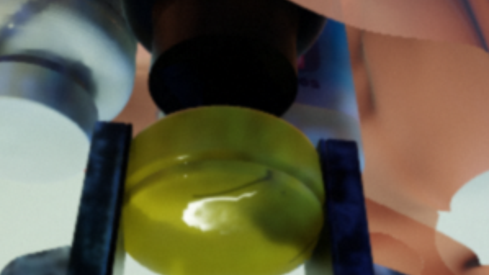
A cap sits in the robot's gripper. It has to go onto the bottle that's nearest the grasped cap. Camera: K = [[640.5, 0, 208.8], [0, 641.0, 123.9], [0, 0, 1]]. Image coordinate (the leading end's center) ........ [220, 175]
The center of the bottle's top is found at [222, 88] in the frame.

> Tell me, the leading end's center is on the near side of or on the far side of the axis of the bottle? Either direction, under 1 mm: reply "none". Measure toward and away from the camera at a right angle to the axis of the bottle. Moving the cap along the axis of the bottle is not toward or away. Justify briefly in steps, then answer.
Leading end at [220, 175], bottle at [222, 88]
Gap along the axis ≈ 17.3 mm
Pushed straight on, it lands at [222, 108]
Its miss has a component of 20.6 px to the far side
Scale that way ≈ 3.01 px/mm
Offset = 20.6 / 3.01 = 6.8 mm
=> Far side
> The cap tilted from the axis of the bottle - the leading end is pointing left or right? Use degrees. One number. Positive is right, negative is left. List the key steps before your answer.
Leading end at [220, 175]
10 mm back along its center line: [220, 216]
If it were straight, that would be at [219, 218]
The difference has a component of 0.8 px right
At about 5.21 px/mm, that's 0.8 / 5.21 = 0.2 mm
Its tail end leans asin(0.2 / 10) = 1° that way, so its leading end points left
=> -1
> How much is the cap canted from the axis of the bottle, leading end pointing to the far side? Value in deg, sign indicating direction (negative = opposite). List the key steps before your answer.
If it were straight, the cap would be seen about 57° from end-on
It's seen about 52° from end-on
Its tail end leans 57 - 52 = 5° to the near side, so its leading end points to the far side
=> +5
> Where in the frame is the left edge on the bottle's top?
[147, 85]
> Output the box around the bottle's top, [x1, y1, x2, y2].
[148, 33, 298, 133]
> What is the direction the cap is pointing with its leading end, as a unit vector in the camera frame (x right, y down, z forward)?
[0.02, -0.73, 0.68]
